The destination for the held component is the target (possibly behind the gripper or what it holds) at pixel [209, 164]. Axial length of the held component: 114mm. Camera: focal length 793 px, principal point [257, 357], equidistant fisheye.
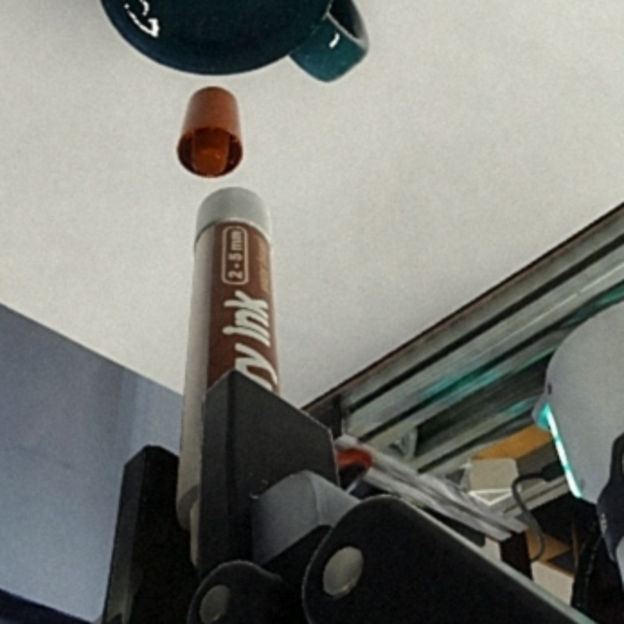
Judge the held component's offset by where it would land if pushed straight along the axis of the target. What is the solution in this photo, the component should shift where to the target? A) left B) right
A

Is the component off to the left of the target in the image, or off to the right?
It's off to the right.

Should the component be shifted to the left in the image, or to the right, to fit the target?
It should be shifted to the left.

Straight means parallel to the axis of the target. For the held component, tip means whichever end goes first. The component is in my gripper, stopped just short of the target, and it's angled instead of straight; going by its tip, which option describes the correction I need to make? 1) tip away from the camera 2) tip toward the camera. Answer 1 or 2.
2

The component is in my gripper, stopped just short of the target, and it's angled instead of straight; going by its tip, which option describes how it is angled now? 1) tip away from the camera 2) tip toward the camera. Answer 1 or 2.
1
